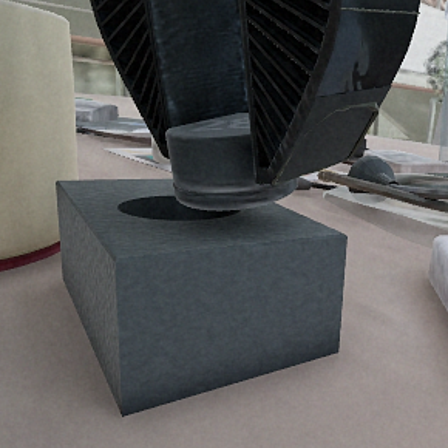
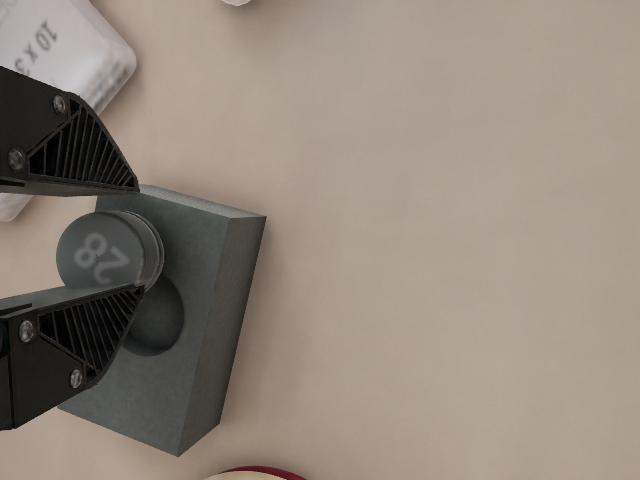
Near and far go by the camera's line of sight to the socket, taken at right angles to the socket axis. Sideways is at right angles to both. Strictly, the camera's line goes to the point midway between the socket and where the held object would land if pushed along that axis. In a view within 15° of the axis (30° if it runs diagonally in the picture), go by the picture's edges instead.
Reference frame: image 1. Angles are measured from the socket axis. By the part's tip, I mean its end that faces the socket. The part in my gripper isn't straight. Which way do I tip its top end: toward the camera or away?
Away from the camera.

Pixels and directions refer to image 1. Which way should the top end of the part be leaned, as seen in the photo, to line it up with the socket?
Right

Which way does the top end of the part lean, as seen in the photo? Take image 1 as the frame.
Left

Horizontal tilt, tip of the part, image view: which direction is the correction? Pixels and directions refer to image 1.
Left

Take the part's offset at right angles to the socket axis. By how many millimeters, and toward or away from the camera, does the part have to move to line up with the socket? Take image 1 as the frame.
16 mm away from the camera.

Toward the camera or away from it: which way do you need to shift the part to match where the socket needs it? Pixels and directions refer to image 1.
Away

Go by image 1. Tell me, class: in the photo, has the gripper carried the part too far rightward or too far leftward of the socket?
It has carried it too far rightward.

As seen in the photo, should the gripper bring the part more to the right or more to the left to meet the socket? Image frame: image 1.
It should bring it more to the left.
